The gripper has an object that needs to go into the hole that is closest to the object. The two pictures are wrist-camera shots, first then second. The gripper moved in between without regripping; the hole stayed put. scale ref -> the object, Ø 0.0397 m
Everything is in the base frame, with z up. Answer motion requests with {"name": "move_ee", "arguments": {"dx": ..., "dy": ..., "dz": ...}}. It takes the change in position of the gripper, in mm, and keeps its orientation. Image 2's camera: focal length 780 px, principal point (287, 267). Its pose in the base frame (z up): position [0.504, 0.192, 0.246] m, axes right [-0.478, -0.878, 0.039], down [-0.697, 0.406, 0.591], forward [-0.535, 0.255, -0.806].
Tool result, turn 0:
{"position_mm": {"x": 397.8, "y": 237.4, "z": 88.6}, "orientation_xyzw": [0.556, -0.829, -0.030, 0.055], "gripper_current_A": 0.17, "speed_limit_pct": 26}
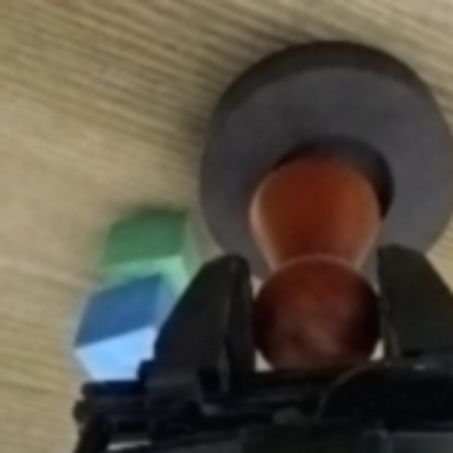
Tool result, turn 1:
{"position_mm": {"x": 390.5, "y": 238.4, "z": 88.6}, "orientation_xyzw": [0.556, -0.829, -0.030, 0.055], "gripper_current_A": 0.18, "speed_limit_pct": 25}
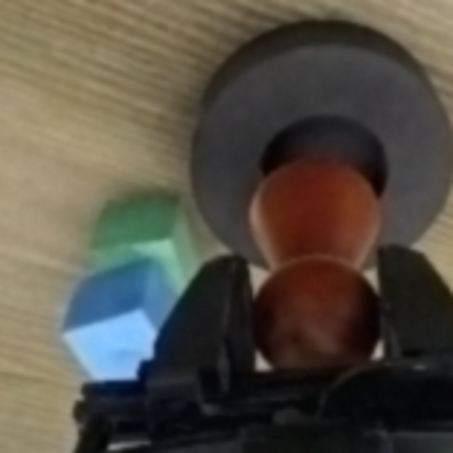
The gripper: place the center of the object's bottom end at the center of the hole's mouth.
{"name": "move_ee", "arguments": {"dx": 0.6, "dy": -5.1, "dz": -20.5}}
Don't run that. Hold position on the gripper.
{"name": "move_ee", "arguments": {"dx": 0.0, "dy": 0.0, "dz": 0.0}}
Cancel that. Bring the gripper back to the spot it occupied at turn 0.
{"name": "move_ee", "arguments": {"dx": 7.3, "dy": -1.0, "dz": 0.0}}
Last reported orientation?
[0.556, -0.829, -0.030, 0.055]
